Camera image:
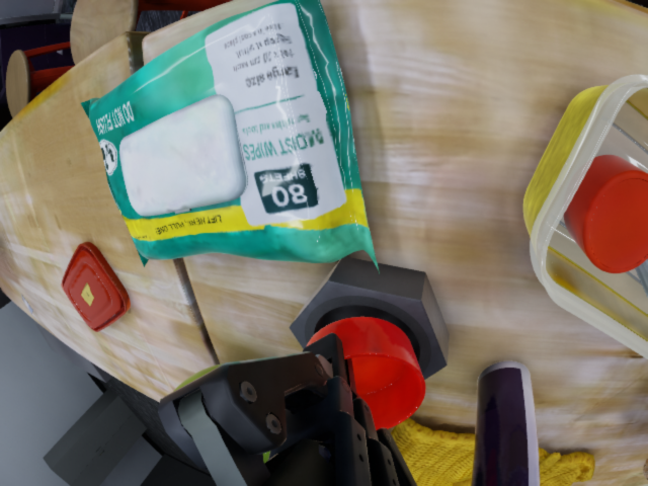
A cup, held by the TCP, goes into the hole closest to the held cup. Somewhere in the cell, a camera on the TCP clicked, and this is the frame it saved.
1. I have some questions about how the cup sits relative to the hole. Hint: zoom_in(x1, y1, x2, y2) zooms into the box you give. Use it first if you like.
zoom_in(250, 250, 450, 450)
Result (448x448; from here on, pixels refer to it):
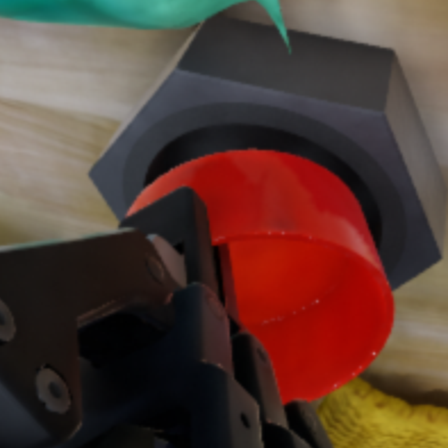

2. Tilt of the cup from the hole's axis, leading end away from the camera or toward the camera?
away

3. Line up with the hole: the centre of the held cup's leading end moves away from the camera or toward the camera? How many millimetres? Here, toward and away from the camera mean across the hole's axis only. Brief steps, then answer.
Leading end at (242, 245), hole at (259, 221)
Gap along the axis ≈ 18.9 mm
Pushed straight in, it lands at (258, 201)
Its miss has a component of 18.6 px toward the camera
Scale that way ≈ 2.19 px/mm
Offset = 18.6 / 2.19 = 8.5 mm
Answer: away, 8.5 mm

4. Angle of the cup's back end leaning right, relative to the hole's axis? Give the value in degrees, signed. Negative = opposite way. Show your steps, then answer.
Leading end at (242, 245)
30 mm back along its center line: (250, 322)
If it were straight, that would be at (211, 324)
The difference has a component of 35.4 px right
At about 3.85 px/mm, that's 35.4 / 3.85 = 9.2 mm
Its back end leans asin(9.2 / 30) = 18° that way, so its leading end points left
Answer: 18

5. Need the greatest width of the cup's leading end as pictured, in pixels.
244 px

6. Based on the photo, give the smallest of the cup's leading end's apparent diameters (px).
174 px

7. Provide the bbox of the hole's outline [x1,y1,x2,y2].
[143, 123, 382, 299]

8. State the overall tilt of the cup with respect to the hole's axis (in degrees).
20°
